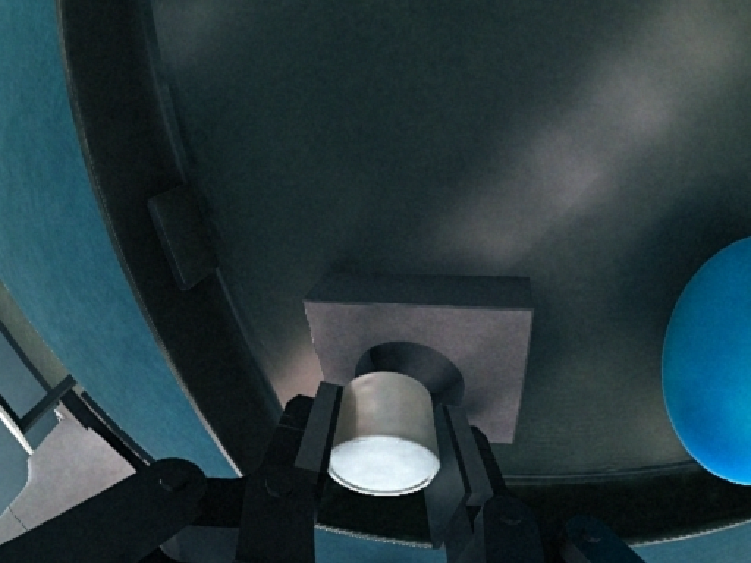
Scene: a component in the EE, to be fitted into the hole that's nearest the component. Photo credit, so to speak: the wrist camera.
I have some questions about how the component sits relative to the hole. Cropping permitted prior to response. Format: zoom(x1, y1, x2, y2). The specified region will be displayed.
zoom(290, 310, 540, 560)
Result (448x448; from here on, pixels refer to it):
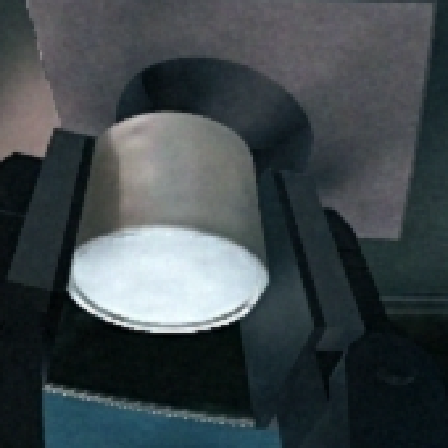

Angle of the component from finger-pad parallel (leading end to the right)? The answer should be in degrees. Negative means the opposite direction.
0

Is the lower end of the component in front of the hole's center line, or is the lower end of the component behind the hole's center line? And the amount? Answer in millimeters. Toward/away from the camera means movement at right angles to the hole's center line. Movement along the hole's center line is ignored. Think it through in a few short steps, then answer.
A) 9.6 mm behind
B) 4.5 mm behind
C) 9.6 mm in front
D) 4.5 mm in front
Leading end at (171, 168), hole at (212, 137)
Gap along the axis ≈ 5.7 mm
Pushed straight in, it lands at (180, 145)
Its miss has a component of 17.6 px away from the viewer
Scale that way ≈ 3.95 px/mm
Offset = 17.6 / 3.95 = 4.5 mm
=> B

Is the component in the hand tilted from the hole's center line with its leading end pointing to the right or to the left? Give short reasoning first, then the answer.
Leading end at (171, 168)
20 mm back along its center line: (166, 265)
If it were straight, that would be at (135, 260)
The difference has a component of 30.0 px to the right
At about 6.76 px/mm, that's 30.0 / 6.76 = 4.4 mm
Its tail end leans asin(4.4 / 20) = 13° that way, so its leading end points to the left
=> left
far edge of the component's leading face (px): (156, 215)
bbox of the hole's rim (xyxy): [115, 56, 313, 203]
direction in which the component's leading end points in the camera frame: [0.06, -0.49, 0.87]
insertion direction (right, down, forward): [0.28, -0.47, 0.84]
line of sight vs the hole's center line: 46 degrees
